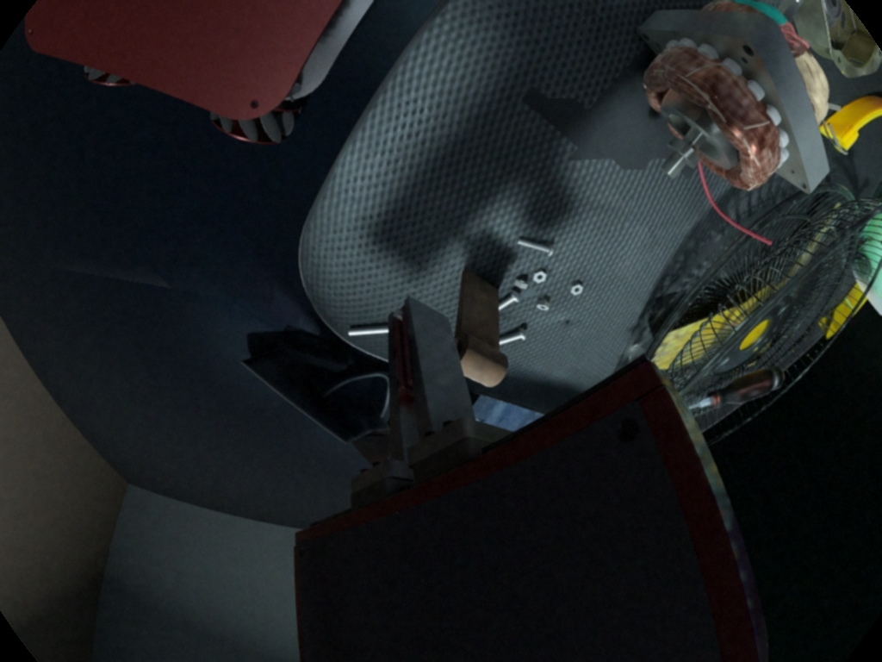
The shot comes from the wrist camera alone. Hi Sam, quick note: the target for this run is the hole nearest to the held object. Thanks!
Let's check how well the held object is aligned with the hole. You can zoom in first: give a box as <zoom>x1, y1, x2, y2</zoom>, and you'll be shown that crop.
<zoom>410, 290, 510, 390</zoom>
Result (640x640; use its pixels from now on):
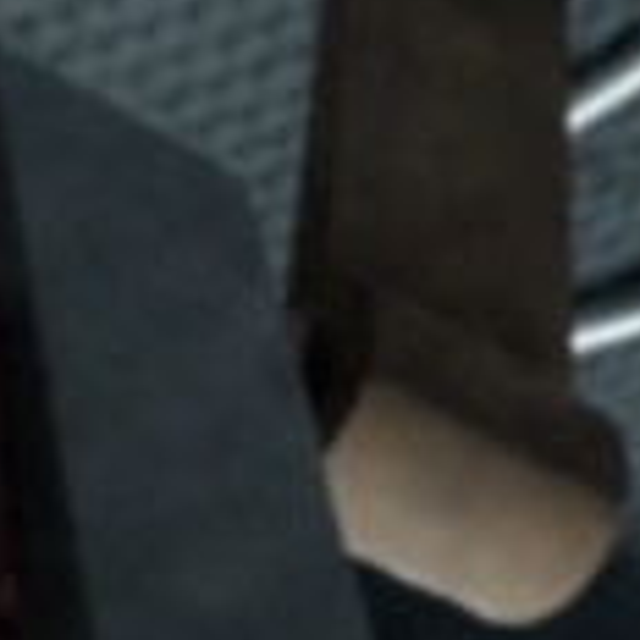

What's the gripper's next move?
Tilt the held object's back end 3 degrees toward the bottom of the picture and 4 degrees away from the viewer, pivoting on its leading end. Shift the held object 1 mm toward the bottom of the picture and 2 mm toward the viewer. Then push it straight in.
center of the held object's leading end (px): (281, 365)
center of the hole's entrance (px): (293, 384)
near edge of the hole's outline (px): (324, 400)
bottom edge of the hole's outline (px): (261, 445)
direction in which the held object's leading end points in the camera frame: [0.73, 0.45, 0.51]
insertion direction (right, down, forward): [0.79, 0.42, 0.45]
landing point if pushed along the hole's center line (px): (287, 368)
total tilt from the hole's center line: 5 degrees
